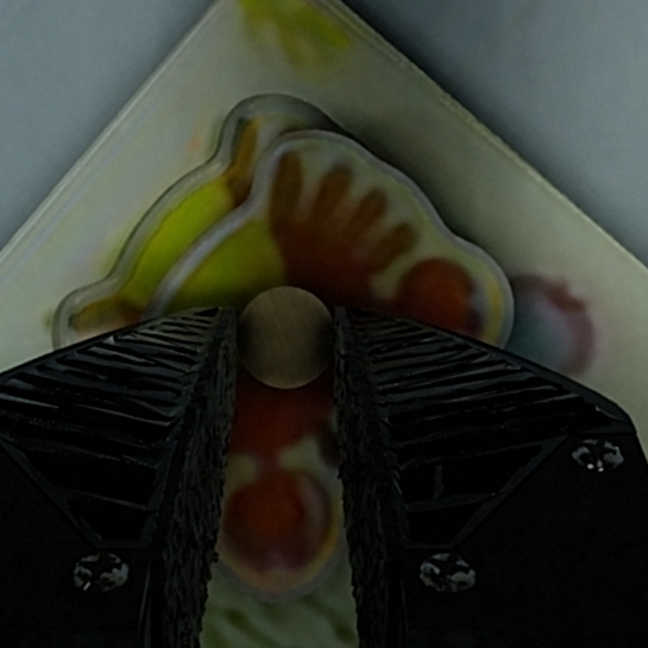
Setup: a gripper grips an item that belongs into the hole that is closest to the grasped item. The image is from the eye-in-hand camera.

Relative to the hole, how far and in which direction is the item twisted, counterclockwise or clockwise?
It's twisted 4° counterclockwise.
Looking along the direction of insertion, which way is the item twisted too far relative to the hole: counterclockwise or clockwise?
counterclockwise
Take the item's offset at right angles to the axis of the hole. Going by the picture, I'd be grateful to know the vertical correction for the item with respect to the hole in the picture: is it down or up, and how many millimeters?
Up, 4.7 mm
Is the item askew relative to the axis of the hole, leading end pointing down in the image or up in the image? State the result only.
Down
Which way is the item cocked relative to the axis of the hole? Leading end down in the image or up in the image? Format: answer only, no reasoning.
Down
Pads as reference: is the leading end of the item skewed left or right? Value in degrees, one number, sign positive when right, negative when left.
0
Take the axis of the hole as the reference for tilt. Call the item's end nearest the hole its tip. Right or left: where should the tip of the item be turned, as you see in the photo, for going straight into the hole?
right
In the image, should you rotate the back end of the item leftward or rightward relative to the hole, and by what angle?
Leftward, 10°
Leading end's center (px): [294, 358]
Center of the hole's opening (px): [251, 303]
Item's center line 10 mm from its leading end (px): [294, 354]
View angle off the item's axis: 3 deg
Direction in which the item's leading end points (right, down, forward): [-0.01, 0.26, 0.96]
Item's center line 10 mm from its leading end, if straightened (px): [281, 371]
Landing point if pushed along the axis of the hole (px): [314, 336]
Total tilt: 16 deg
